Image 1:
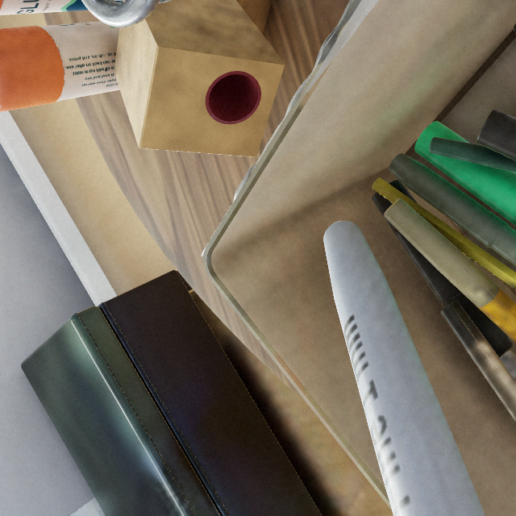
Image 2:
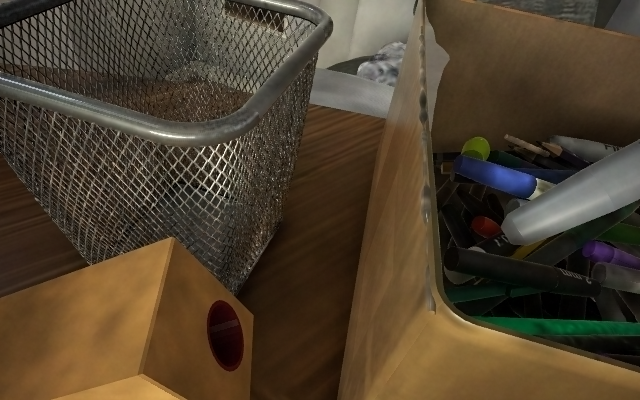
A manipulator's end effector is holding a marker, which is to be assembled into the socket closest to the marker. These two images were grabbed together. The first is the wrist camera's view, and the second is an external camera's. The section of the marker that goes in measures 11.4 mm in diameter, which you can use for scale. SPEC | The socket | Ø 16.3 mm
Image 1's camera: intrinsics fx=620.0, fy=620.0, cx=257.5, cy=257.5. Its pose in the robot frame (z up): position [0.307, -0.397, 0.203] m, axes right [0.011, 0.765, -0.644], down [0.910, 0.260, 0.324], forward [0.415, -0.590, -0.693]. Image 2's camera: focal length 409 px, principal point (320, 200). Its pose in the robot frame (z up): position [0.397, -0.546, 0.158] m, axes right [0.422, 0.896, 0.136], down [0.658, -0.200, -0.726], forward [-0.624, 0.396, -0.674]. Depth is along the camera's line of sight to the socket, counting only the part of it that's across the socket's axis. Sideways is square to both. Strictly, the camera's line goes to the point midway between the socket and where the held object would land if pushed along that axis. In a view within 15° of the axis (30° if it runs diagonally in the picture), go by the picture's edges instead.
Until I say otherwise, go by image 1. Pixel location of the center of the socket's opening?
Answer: (233, 98)
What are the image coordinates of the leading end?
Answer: (339, 229)
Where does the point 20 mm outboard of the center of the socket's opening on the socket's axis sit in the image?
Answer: (252, 130)
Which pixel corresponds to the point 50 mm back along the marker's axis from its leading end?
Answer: (398, 398)
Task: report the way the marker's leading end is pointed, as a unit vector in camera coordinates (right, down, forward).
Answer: [-0.09, -0.60, 0.80]
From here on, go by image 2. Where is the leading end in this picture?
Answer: (505, 235)
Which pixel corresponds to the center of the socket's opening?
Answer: (226, 334)
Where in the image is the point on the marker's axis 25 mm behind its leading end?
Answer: (611, 182)
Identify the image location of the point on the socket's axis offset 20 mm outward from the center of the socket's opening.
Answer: (295, 314)
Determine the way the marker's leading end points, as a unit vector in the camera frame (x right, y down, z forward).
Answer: [-0.80, 0.50, 0.32]
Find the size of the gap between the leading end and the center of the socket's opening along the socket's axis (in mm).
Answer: 75.4 mm
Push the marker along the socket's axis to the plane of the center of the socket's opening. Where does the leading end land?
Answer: (232, 317)
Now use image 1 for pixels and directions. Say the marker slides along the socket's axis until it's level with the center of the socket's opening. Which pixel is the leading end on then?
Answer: (244, 80)
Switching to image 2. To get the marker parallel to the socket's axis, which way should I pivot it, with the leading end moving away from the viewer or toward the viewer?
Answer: Toward
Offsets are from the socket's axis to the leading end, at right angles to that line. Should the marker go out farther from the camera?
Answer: No
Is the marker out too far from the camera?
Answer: Yes
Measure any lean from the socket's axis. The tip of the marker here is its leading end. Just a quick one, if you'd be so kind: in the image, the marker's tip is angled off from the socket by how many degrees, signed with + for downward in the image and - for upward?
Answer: +10°
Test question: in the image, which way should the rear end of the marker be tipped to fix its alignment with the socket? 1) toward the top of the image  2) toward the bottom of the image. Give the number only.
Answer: 2
